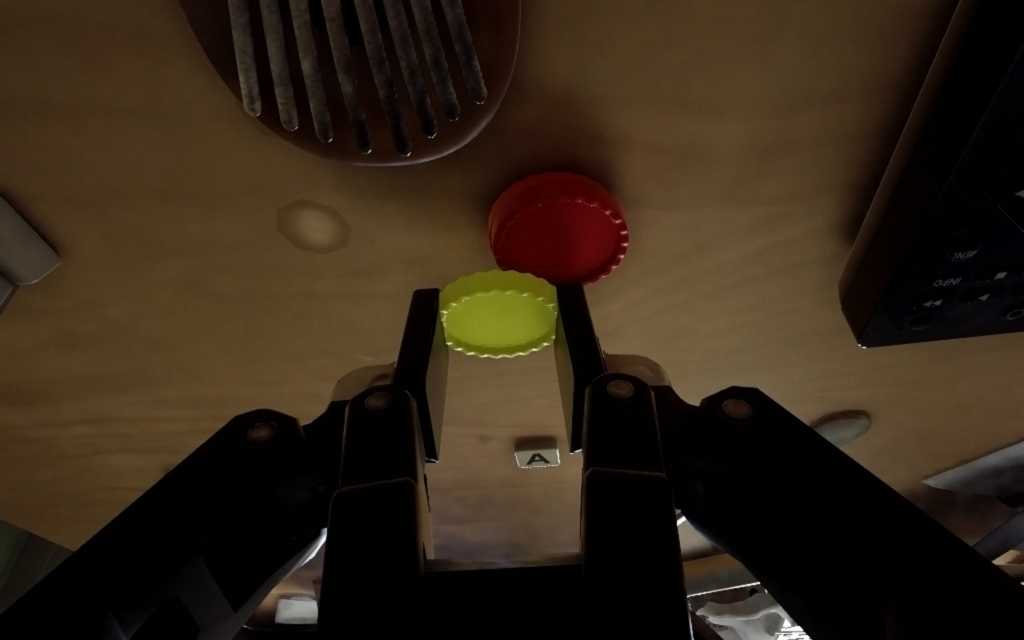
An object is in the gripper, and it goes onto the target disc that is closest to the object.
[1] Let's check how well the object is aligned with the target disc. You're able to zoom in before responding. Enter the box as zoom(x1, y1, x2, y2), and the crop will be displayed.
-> zoom(260, 140, 690, 570)
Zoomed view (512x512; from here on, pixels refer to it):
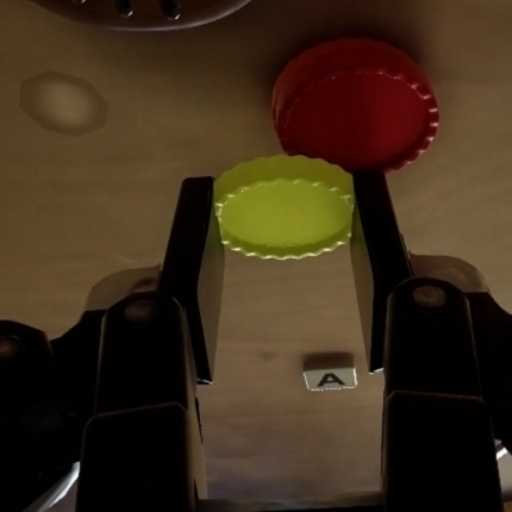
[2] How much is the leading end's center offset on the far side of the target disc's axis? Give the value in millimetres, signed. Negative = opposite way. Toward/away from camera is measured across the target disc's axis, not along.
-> 14.3
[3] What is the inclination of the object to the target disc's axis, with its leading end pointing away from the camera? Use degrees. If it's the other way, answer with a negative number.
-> -5.8
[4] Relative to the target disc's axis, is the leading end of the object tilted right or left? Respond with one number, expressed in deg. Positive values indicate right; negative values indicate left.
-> -0.6
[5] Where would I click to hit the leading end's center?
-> (284, 198)
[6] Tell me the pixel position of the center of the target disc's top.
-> (357, 129)
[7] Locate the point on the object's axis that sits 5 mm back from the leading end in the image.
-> (285, 219)
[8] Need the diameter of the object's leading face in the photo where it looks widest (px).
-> 153 px
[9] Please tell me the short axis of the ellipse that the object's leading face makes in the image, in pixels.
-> 83 px
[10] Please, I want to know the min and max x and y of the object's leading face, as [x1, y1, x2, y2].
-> [208, 153, 360, 236]
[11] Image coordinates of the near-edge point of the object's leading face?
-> (278, 153)
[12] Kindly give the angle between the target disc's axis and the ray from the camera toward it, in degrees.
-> 45.9°
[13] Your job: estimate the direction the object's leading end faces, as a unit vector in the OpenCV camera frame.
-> [-0.04, -0.85, 0.52]
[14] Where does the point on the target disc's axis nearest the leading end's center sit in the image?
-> (359, 148)
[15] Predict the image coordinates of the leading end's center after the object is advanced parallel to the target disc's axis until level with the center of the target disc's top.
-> (284, 180)
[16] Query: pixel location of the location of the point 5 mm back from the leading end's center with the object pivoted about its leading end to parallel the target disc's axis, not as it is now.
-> (285, 217)
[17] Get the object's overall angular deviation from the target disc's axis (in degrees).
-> 5.8°
